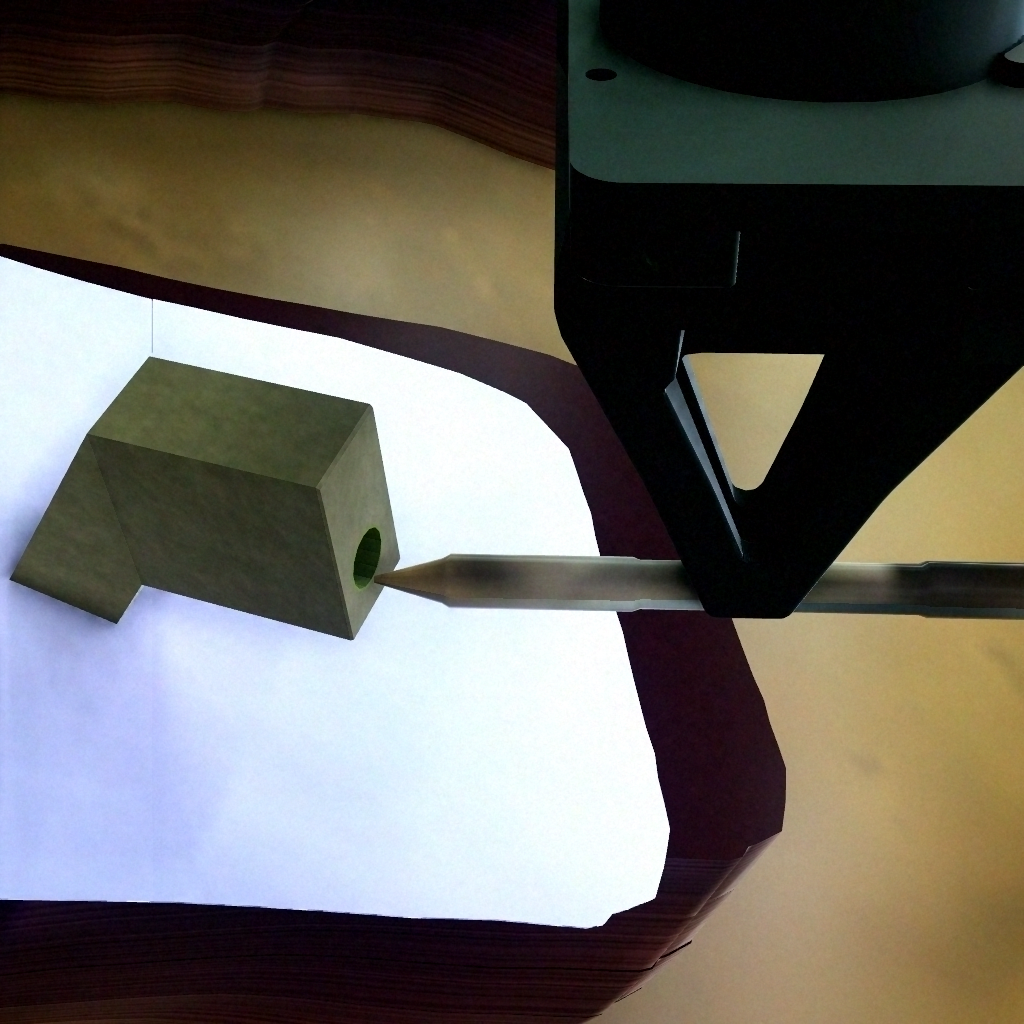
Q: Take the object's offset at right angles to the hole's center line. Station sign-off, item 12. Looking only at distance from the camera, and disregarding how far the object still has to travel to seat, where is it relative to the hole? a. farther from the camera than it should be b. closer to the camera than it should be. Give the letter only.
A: a
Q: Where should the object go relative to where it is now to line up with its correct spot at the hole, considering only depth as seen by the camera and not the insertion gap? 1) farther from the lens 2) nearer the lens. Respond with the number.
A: 2
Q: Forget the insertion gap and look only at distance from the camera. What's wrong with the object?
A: Too far from the camera.
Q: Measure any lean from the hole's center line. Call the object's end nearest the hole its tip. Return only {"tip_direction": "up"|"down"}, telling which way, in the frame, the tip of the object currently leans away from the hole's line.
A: {"tip_direction": "down"}
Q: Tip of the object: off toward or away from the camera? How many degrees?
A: Toward, 16°
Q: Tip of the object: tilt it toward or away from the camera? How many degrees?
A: Away, 16°
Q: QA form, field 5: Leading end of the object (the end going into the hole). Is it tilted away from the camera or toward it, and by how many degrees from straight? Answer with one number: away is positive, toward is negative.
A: -16°
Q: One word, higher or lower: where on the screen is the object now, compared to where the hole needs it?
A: lower
